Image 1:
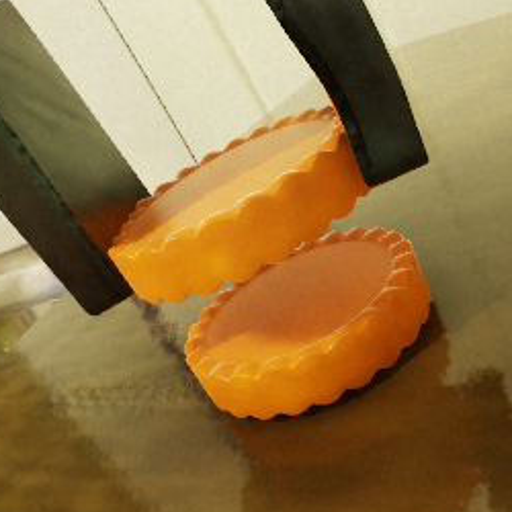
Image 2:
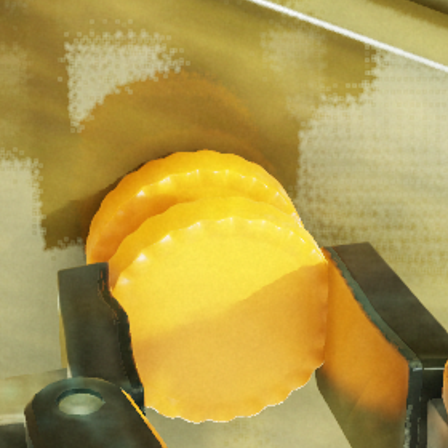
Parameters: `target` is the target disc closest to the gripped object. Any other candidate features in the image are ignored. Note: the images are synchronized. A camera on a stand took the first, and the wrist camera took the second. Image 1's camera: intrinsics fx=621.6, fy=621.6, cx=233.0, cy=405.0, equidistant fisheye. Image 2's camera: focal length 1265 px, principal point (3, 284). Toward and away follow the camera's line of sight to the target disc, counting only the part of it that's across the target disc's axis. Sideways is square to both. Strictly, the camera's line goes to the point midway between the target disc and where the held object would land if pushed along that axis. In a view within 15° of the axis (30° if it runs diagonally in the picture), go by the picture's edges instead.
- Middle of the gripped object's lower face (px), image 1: (253, 221)
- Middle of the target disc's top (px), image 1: (292, 292)
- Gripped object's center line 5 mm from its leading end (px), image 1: (232, 185)
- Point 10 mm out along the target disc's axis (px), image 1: (256, 225)
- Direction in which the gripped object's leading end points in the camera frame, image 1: [0.49, 0.71, 0.51]
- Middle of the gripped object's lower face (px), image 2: (211, 299)
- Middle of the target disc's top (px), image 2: (199, 269)
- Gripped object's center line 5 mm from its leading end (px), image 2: (218, 318)
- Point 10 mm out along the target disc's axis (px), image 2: (212, 305)
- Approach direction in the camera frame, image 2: [-0.04, -0.51, 0.86]
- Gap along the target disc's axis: 1.1 cm
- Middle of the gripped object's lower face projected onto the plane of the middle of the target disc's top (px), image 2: (197, 259)
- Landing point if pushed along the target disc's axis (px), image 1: (295, 297)

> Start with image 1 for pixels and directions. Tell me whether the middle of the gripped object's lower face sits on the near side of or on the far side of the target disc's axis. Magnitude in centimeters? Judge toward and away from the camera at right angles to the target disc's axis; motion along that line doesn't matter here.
0.2 cm to the near side

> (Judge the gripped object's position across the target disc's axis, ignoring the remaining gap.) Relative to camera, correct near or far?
Far

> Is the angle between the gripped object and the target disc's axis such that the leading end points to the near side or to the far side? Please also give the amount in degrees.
1.0 deg to the far side

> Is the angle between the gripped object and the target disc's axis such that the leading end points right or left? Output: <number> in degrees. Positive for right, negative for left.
1.0

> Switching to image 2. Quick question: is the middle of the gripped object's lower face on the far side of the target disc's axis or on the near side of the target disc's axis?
Near side

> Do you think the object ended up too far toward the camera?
Yes
